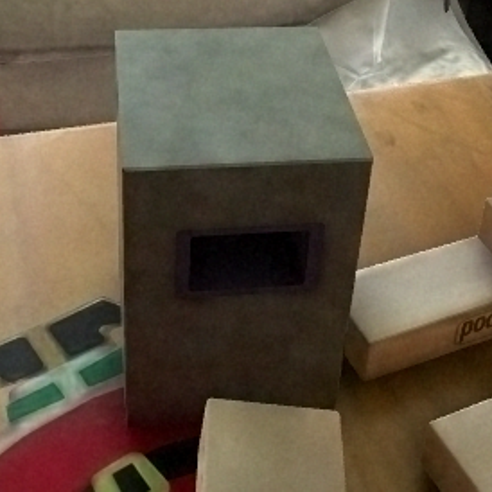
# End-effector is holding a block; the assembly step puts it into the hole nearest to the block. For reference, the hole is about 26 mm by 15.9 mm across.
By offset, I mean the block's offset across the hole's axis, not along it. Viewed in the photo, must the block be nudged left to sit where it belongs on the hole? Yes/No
No

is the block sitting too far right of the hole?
no

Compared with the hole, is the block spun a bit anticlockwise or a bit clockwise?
clockwise

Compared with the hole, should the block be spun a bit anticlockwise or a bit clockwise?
anticlockwise

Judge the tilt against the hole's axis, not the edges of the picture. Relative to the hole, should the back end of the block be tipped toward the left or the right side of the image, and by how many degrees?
Toward the right side, 9 degrees

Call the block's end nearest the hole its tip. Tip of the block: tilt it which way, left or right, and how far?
9° to the left

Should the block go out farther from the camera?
No

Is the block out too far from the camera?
Yes

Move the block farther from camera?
No
